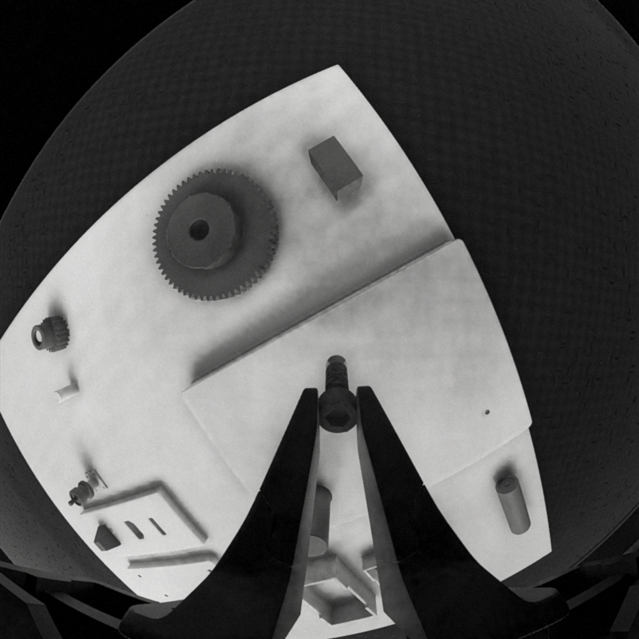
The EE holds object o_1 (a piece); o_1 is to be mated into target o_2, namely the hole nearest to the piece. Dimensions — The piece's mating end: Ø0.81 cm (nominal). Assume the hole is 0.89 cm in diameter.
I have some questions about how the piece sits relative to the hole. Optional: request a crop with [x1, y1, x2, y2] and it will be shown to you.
[290, 320, 400, 430]
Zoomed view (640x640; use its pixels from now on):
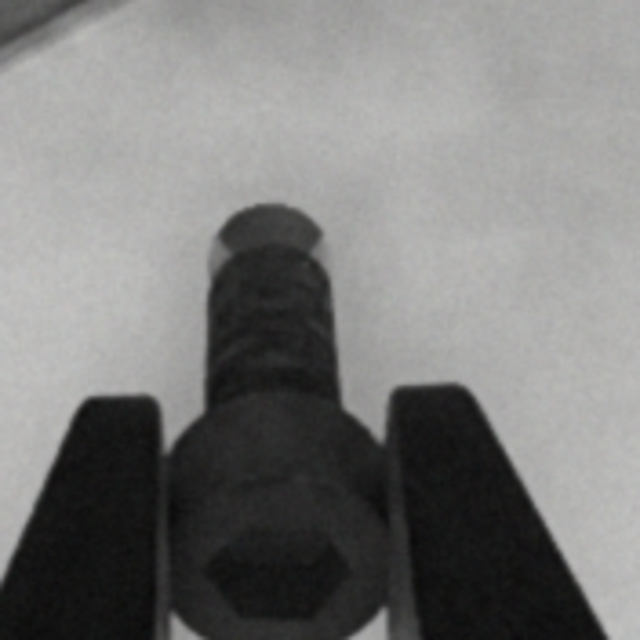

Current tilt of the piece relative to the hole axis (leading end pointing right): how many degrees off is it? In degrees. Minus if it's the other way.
-1

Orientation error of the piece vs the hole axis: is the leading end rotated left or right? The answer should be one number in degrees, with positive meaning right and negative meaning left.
-1

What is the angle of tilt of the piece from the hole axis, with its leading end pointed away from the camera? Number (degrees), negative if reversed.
-14

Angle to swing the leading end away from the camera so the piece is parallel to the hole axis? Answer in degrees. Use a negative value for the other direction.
14

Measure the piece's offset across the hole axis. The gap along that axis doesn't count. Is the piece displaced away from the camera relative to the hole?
No
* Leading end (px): [269, 294]
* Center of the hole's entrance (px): [269, 262]
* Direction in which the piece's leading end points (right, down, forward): [0.03, -0.37, 0.93]
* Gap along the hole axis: 15.7 mm
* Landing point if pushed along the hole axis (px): [270, 233]
